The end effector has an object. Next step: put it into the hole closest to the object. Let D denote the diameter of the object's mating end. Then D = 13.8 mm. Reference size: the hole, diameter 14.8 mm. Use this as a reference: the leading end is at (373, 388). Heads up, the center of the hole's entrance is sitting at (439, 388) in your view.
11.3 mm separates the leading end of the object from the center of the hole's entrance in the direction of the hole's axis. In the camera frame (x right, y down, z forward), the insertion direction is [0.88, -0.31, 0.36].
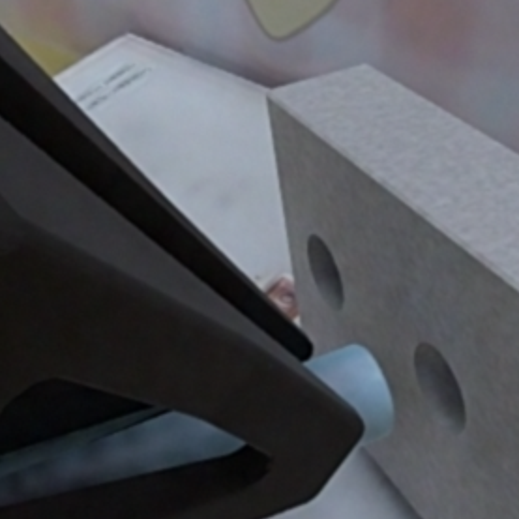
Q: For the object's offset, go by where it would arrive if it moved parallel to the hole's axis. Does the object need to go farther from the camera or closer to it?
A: Farther from the camera, by 4.8 mm.
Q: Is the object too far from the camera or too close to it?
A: Too close to the camera, by 4.8 mm.
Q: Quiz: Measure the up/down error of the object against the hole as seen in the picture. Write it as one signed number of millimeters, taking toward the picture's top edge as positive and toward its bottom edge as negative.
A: +3.7 mm
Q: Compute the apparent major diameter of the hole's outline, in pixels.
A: 99
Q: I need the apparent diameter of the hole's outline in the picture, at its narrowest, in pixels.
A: 37
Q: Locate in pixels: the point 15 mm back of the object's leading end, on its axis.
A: (276, 426)
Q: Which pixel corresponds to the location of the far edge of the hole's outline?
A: (422, 394)
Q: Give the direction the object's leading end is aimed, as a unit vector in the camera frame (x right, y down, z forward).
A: [0.89, -0.31, 0.34]
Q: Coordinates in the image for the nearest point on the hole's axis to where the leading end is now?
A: (372, 416)
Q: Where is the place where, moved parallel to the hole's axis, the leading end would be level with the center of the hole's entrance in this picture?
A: (440, 360)
